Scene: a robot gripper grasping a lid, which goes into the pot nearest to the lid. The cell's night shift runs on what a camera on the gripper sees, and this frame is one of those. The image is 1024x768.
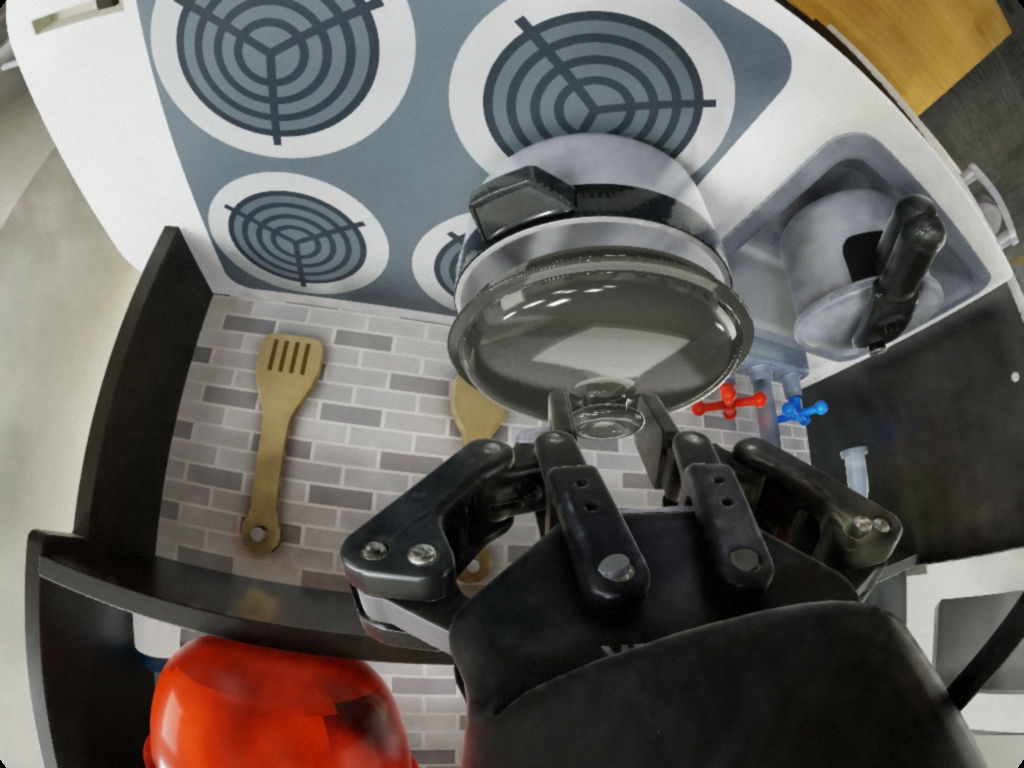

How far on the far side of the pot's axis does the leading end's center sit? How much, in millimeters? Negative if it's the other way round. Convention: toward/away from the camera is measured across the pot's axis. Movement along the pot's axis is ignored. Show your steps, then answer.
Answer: Leading end at (600, 339), pot at (594, 312)
Gap along the axis ≈ 18.0 mm
Pushed straight in, it lands at (598, 301)
Its miss has a component of 9.9 px towards the camera
Scale that way ≈ 1.18 px/mm
Offset = 9.9 / 1.18 = 8.4 mm
=> -8.4
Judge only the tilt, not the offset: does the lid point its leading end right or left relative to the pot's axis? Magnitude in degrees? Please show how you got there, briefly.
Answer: Leading end at (600, 339)
30 mm back along its center line: (604, 407)
If it were straight, that would be at (604, 408)
The difference has a component of 0.7 px right
At about 2.6 px/mm, that's 0.7 / 2.6 = 0.3 mm
Its rear end leans asin(0.3 / 30) = 1° that way, so its leading end points left
=> 1 deg left
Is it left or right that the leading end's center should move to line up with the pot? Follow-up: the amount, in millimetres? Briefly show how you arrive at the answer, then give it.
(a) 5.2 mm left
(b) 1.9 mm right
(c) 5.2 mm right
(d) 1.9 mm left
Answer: Leading end at (600, 339), pot at (594, 312)
Gap along the axis ≈ 18.0 mm
Pushed straight in, it lands at (598, 301)
Its miss has a component of 4.3 px right
Scale that way ≈ 2.28 px/mm
Offset = 4.3 / 2.28 = 1.9 mm
=> d
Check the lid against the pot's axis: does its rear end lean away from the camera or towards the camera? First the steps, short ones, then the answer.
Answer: If it were straight, the lid would be seen about 63° from end-on
It's seen about 59° from end-on
Its rear end leans 63 - 59 = 4° towards the camera, so its leading end points away from the camera
=> Towards
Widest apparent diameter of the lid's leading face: 272 px
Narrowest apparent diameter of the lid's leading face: 149 px
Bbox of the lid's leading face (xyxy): [463, 243, 735, 394]
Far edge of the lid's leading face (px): (602, 394)
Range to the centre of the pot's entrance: 19.7 cm
